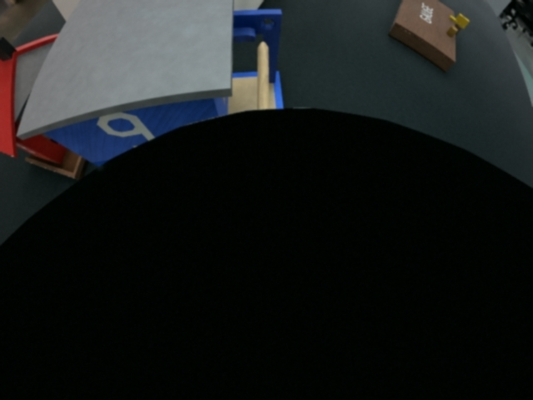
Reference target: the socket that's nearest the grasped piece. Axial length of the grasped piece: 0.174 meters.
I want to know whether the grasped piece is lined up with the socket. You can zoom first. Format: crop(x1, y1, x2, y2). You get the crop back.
crop(210, 0, 310, 100)
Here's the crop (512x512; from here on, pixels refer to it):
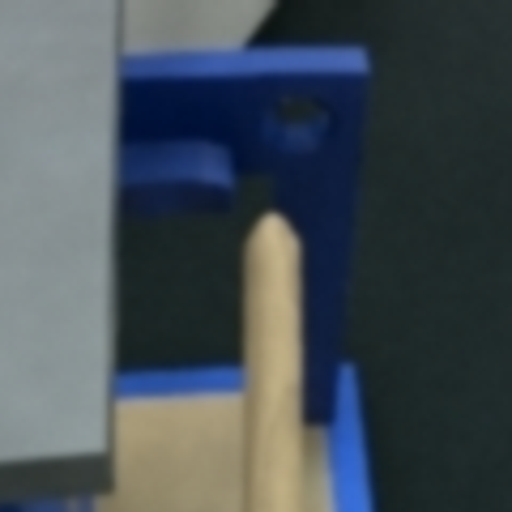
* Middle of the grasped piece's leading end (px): [272, 219]
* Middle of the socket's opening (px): [299, 124]
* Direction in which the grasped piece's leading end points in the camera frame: [0.00, -1.00, 0.00]
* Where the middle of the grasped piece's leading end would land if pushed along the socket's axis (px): [263, 116]
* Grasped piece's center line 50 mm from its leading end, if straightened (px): [294, 473]

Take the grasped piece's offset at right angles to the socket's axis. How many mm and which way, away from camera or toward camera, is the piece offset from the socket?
2.5 mm toward the camera.

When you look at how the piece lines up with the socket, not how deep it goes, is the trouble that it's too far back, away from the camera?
No

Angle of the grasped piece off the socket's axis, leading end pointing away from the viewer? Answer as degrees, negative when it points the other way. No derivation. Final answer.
-10

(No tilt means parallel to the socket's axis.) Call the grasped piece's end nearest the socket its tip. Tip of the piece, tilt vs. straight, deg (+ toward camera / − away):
10°

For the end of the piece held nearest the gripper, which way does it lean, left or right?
left

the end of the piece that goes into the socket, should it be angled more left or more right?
left
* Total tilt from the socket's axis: 11°
